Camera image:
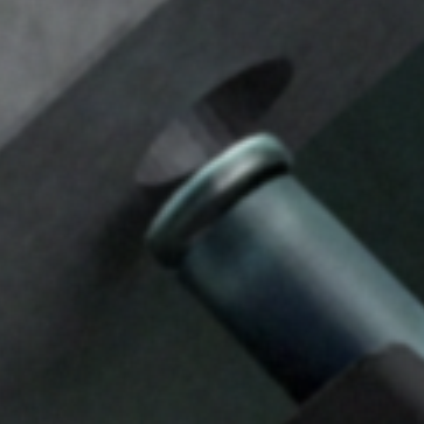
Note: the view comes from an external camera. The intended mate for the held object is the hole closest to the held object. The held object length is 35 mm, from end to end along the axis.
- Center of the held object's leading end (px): (208, 191)
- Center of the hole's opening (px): (216, 122)
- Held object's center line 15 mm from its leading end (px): (328, 322)
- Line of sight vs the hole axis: 74°
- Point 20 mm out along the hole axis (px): (363, 311)
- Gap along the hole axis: 3.5 mm
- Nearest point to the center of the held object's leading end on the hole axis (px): (241, 155)
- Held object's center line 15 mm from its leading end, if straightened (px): (317, 332)
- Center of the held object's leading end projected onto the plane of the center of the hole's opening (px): (183, 159)
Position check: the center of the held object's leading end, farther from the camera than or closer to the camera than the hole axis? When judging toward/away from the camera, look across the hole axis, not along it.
Farther
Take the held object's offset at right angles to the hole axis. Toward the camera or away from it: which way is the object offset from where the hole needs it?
Away
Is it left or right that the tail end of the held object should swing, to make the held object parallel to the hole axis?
Left
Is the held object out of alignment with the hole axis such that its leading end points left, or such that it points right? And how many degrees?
Left, 5°
